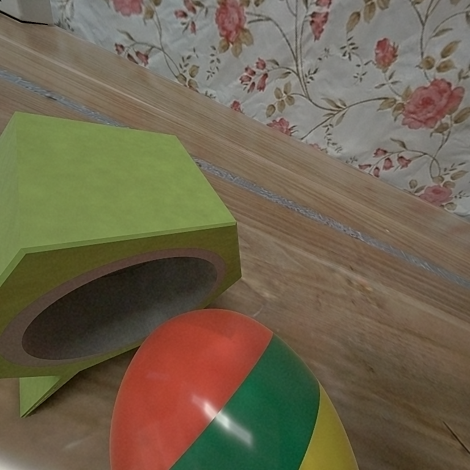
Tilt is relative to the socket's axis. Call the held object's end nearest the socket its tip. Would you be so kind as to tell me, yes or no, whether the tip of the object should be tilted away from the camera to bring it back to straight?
Yes

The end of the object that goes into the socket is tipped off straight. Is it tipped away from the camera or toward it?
toward

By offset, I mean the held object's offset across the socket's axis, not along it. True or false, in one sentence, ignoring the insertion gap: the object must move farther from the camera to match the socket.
False, it must not move farther from the camera.

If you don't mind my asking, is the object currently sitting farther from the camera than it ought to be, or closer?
farther

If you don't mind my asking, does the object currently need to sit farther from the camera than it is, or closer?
closer

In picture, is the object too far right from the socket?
Yes

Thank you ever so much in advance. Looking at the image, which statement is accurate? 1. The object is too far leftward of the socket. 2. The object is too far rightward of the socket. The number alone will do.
2

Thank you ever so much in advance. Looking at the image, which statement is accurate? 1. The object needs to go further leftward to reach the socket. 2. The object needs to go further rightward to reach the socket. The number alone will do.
1

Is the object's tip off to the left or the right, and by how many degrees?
The left, 15°

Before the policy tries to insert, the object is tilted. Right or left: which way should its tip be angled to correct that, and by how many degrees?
Right, 15 degrees

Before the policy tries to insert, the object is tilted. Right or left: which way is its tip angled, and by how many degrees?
Left, 15 degrees
